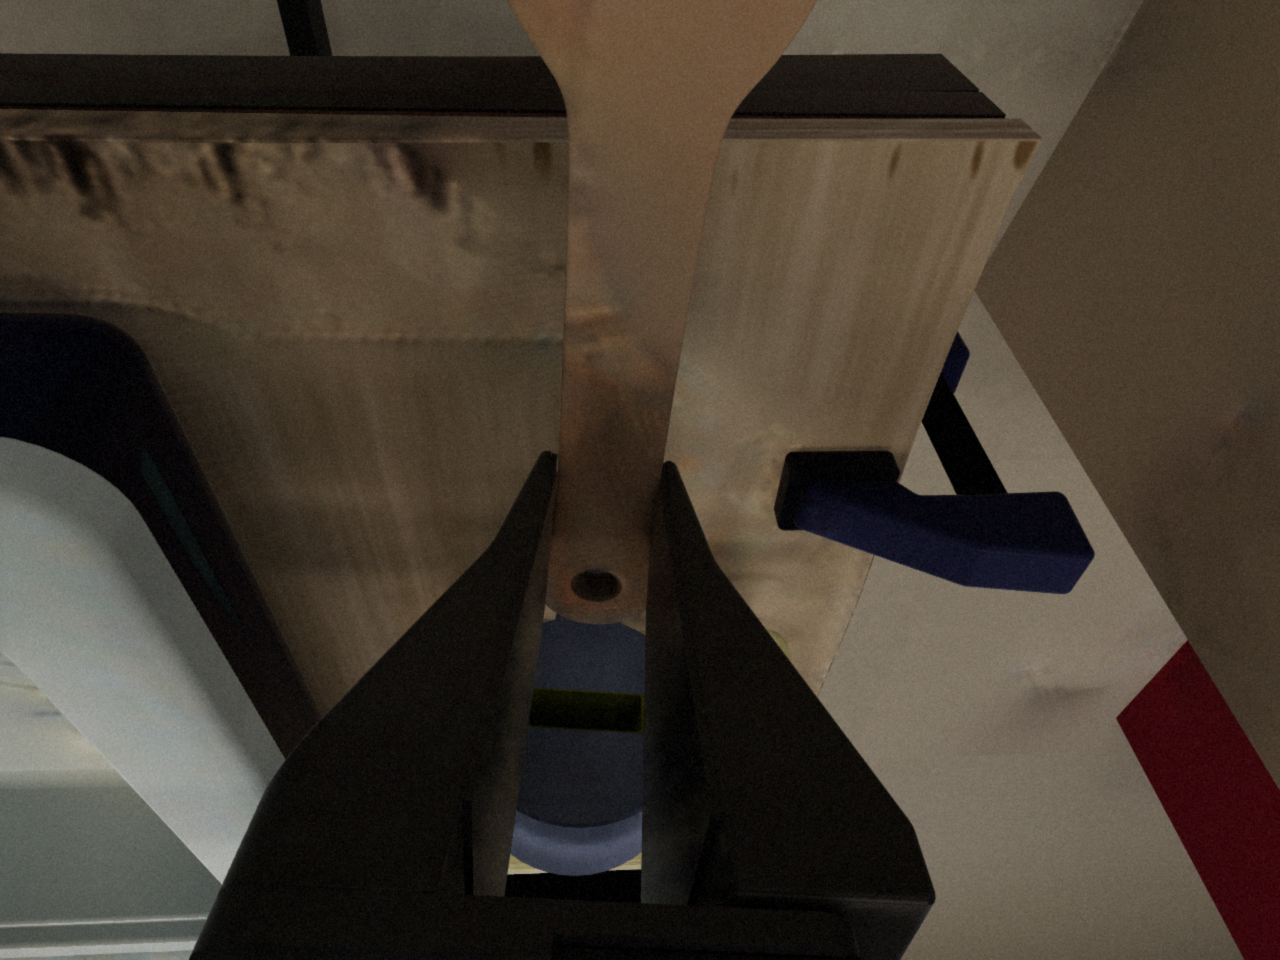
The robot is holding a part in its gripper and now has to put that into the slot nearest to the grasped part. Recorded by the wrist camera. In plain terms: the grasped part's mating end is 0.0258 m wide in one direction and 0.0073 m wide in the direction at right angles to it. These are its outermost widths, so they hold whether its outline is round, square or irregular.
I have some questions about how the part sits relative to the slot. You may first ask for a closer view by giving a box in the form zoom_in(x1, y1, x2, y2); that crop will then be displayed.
zoom_in(300, 270, 880, 850)
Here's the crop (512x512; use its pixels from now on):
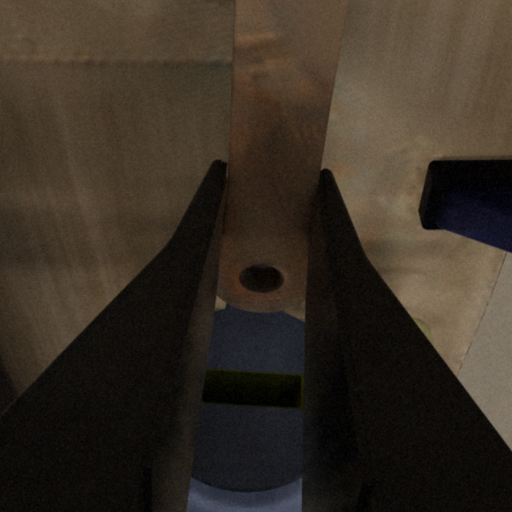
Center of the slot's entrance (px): (249, 388)
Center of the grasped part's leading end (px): (259, 301)
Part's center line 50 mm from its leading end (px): (276, 142)
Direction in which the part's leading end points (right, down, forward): [-0.11, 0.72, 0.69]
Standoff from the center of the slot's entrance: 0.0304 m
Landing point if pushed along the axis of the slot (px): (253, 367)

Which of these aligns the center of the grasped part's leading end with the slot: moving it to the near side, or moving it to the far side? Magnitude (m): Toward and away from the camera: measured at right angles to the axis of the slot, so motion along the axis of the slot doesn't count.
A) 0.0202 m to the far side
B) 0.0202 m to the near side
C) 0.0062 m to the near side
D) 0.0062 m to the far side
C

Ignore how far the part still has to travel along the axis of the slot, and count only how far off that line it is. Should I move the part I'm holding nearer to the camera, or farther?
I should move it nearer.

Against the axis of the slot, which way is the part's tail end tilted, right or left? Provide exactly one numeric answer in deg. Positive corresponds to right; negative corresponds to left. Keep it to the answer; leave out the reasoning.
1

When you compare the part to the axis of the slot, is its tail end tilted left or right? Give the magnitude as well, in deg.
Right, 1 degree

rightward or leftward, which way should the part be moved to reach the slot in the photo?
leftward

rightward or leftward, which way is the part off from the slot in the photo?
rightward

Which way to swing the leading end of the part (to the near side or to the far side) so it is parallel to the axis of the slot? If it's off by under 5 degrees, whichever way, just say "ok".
ok

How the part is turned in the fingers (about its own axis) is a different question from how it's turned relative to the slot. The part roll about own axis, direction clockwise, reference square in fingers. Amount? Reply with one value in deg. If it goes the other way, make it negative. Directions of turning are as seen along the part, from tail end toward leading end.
0
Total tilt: 1 degree
